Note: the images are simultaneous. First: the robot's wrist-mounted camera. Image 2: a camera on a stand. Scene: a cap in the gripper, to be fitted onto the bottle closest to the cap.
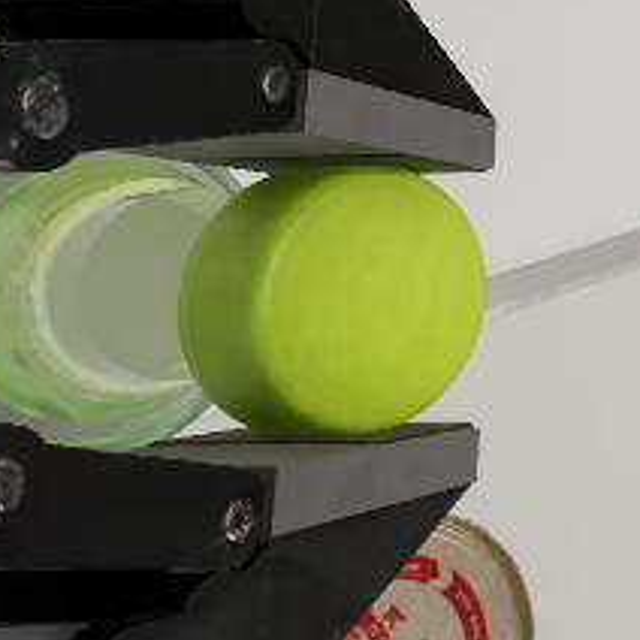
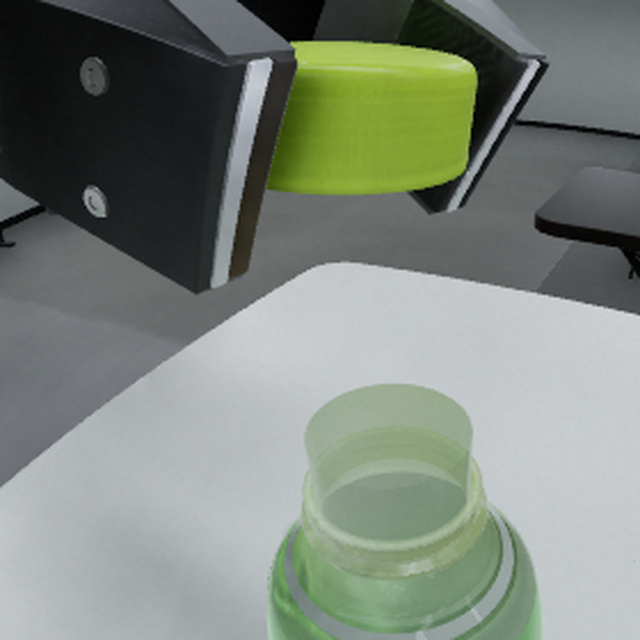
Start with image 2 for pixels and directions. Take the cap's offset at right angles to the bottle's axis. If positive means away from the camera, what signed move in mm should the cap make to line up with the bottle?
-0.7 mm
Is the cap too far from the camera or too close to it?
Too far from the camera, by 0.7 mm.
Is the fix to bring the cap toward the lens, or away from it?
Toward the lens, 0.7 mm.
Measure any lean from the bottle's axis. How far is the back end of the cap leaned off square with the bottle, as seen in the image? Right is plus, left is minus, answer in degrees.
5°
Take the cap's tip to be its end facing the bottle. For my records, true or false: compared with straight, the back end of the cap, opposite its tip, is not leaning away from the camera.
True
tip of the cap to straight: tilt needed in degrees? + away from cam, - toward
-7°
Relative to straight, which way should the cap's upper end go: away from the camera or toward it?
Its upper end should go away from the camera.
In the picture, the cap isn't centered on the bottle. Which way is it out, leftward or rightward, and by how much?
Leftward, 4.1 mm
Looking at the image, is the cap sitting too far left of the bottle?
Yes
